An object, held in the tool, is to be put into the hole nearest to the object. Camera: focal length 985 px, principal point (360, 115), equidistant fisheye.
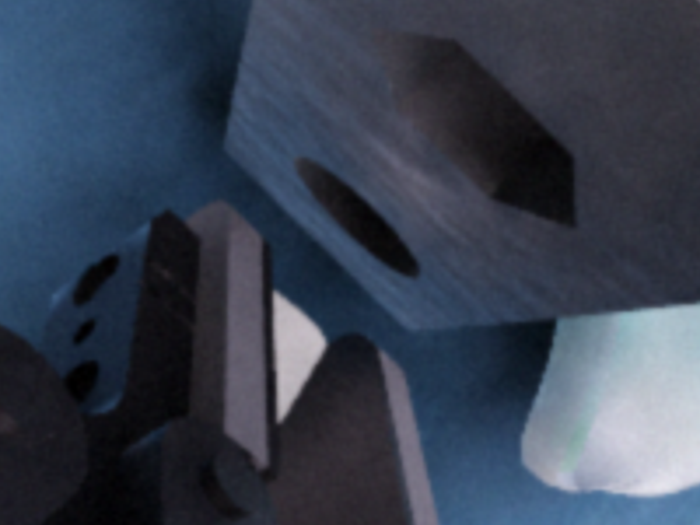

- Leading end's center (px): (272, 305)
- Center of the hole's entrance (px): (355, 218)
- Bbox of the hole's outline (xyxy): [294, 156, 420, 278]
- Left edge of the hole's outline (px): (294, 158)
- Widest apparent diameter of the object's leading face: 137 px
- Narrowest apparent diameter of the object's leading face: 26 px
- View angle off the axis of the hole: 78 degrees
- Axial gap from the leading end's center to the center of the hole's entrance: 15 mm
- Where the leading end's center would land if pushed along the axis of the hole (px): (361, 213)
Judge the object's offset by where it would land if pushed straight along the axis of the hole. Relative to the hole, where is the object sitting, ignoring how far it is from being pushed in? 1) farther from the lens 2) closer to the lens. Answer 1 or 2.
2
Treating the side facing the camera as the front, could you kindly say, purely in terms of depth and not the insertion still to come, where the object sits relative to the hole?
In front of it
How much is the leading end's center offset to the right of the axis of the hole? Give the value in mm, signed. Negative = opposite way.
0
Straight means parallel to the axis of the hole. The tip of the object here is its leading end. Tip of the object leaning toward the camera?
No
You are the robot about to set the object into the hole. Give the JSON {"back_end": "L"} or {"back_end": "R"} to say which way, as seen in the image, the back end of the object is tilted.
{"back_end": "R"}
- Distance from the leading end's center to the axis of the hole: 4 mm
